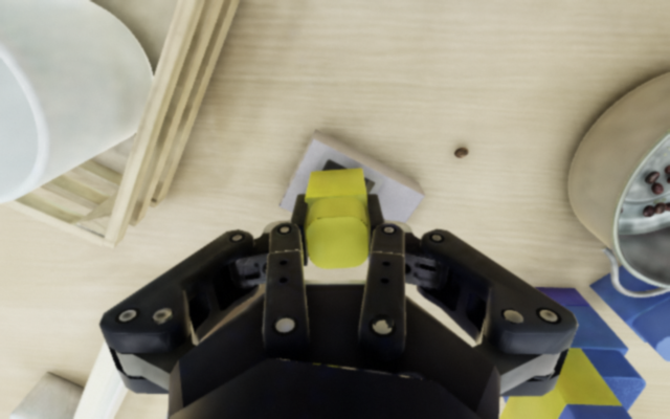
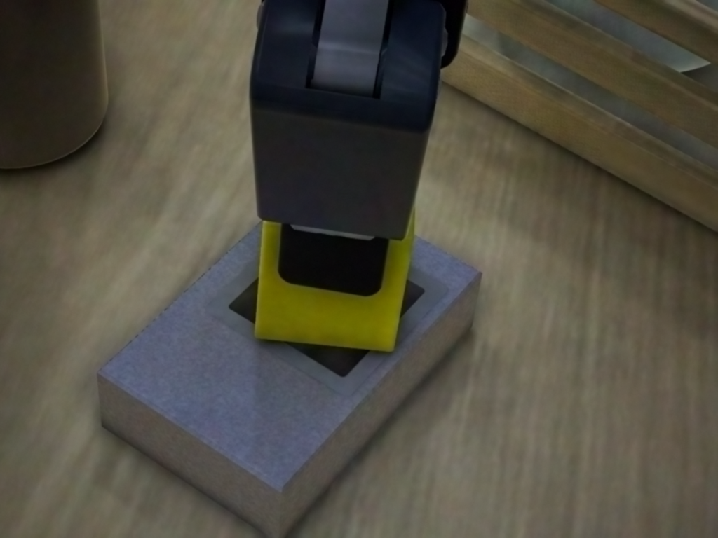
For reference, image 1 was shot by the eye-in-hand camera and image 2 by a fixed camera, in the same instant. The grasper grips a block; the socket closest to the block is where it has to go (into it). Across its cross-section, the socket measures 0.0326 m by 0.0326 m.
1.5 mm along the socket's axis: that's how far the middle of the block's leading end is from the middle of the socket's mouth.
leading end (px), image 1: (338, 193)
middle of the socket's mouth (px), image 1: (339, 192)
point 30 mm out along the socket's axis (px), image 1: (339, 216)
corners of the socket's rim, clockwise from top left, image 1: (328, 158), (375, 182), (349, 223), (304, 202)
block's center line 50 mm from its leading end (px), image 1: (337, 235)
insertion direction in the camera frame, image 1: [0.01, -0.47, 0.88]
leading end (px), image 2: (328, 292)
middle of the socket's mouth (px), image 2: (327, 298)
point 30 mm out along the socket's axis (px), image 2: (335, 207)
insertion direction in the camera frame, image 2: [-0.07, 0.66, 0.75]
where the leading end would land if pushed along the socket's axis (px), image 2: (328, 296)
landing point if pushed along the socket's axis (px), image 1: (338, 192)

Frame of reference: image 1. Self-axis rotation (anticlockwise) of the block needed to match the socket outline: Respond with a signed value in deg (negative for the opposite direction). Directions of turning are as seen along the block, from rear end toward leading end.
-32

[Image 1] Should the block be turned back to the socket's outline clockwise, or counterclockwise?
clockwise

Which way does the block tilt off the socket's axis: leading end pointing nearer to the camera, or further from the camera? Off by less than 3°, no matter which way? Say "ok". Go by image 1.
ok

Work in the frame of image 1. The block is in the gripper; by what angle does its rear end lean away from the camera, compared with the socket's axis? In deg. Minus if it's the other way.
-2

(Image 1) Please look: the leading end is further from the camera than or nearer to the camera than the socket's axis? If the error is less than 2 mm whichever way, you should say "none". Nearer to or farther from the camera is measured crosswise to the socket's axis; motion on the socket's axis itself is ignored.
none

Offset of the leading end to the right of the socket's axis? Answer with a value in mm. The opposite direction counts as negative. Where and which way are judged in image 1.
-0.7

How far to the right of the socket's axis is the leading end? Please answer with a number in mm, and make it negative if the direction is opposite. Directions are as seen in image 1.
-0.7
